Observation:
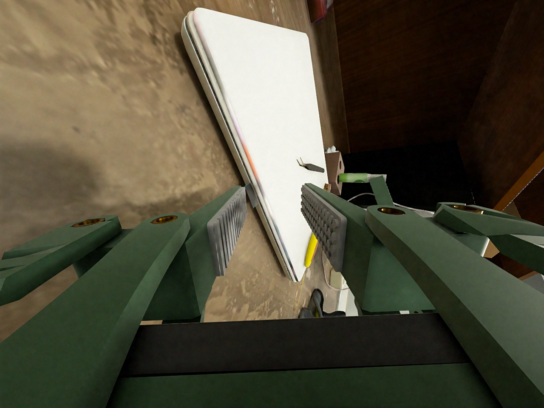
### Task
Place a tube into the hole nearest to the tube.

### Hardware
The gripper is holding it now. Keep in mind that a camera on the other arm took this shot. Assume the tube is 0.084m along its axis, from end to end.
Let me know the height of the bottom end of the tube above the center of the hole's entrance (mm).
3 mm

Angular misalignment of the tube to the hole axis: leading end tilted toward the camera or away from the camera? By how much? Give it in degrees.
Away, 1°

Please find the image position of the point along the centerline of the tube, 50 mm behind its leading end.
(365, 178)

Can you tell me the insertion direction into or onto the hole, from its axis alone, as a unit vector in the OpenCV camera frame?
[-0.83, -0.05, 0.56]

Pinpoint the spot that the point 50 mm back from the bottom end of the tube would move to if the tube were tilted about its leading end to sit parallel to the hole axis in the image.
(365, 176)

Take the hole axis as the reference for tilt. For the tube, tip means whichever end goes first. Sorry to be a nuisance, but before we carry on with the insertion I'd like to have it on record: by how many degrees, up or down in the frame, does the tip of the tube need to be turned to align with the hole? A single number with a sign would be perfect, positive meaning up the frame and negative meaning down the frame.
-4°

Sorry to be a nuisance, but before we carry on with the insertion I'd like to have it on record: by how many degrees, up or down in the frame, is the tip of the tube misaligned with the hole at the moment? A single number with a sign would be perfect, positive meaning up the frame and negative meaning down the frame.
+4°

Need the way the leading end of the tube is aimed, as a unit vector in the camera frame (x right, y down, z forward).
[-0.82, -0.11, 0.55]

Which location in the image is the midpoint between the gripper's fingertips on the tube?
(376, 180)

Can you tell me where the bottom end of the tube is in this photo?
(339, 177)

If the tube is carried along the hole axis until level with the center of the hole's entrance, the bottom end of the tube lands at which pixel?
(338, 177)
